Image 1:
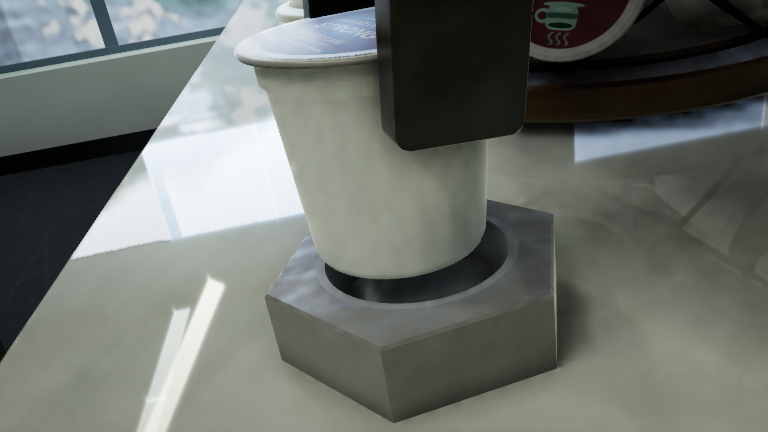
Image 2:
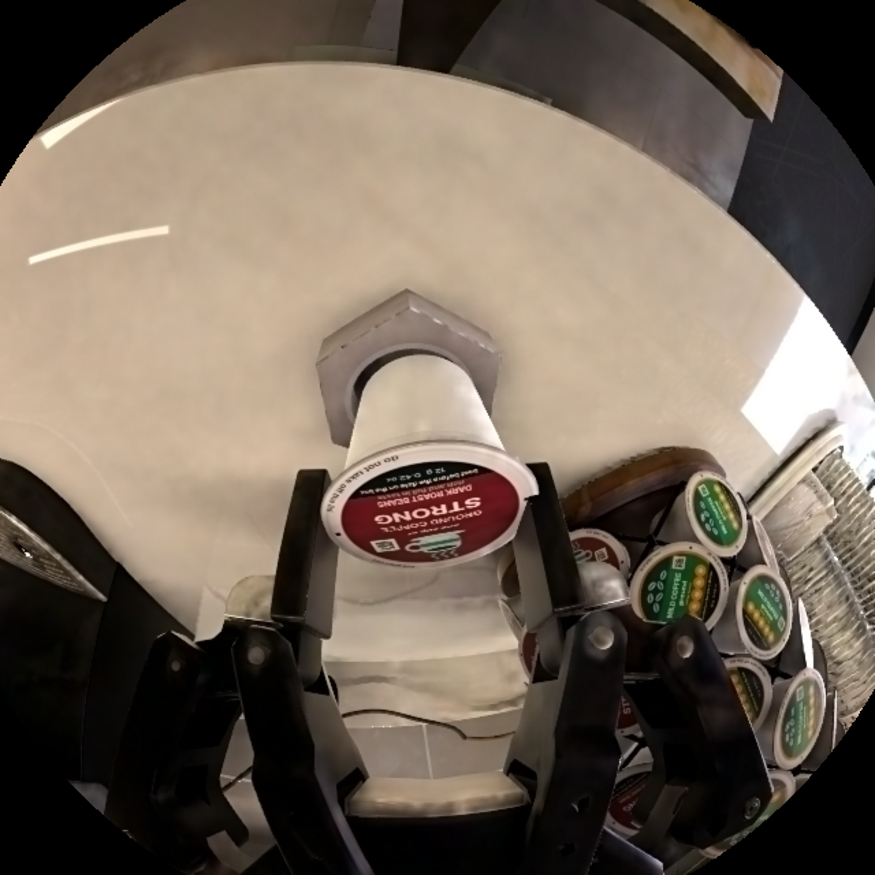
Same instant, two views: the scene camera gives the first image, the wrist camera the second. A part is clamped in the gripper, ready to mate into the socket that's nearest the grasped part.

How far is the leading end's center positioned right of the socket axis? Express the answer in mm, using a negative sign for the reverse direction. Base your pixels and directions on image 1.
-3
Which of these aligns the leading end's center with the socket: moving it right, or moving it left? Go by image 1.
right
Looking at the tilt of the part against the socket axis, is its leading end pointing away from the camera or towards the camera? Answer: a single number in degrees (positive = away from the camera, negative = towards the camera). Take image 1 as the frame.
+0.9
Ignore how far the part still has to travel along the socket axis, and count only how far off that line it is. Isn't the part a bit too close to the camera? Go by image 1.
No
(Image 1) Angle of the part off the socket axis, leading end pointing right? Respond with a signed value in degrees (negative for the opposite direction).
-1.0
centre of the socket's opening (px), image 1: (415, 251)
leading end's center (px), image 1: (400, 236)
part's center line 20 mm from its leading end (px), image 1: (388, 149)
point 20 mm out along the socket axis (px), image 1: (402, 165)
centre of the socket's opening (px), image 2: (410, 402)
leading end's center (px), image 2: (418, 402)
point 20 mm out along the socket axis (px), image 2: (415, 444)
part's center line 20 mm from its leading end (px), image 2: (423, 446)
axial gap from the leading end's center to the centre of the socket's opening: 3 mm
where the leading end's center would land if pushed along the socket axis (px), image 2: (417, 396)
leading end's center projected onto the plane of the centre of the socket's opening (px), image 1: (402, 250)
